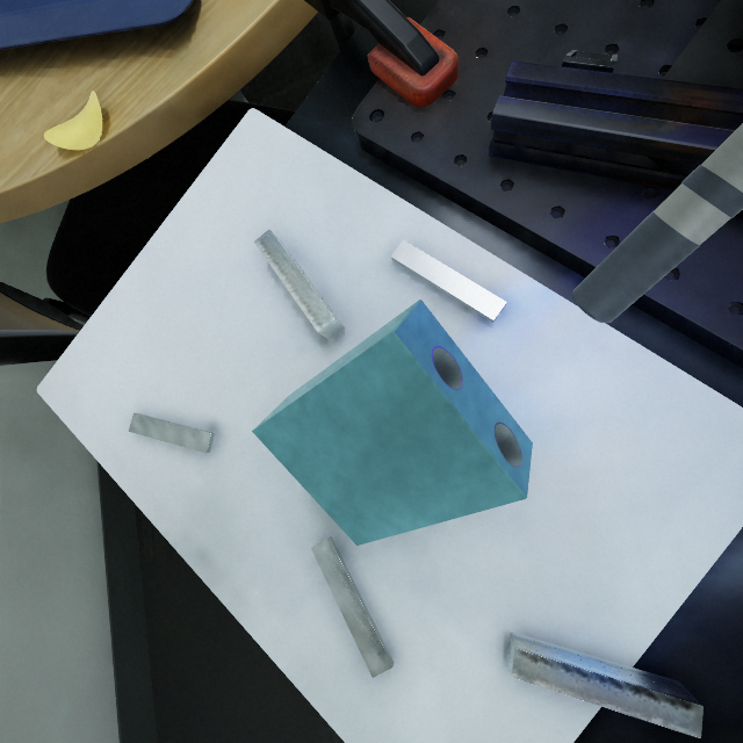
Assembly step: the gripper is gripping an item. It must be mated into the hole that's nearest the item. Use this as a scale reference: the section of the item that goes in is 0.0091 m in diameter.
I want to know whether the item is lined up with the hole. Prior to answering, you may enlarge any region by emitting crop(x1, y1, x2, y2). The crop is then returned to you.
crop(303, 100, 743, 540)
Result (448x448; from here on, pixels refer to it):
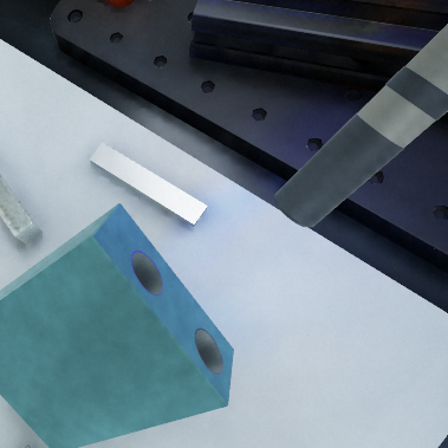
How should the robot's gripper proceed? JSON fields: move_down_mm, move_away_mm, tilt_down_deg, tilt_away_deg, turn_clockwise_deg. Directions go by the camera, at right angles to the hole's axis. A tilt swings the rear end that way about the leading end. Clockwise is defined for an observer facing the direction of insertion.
{"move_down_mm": -3.5, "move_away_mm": 0.4, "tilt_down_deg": 16, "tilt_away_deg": 8, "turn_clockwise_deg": 0}
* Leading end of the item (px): x=291, y=212
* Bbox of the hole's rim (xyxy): [132, 252, 162, 294]
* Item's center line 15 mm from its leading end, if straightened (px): x=380, y=164
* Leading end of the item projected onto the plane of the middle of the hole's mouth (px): x=154, y=285
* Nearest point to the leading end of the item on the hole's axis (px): x=282, y=196
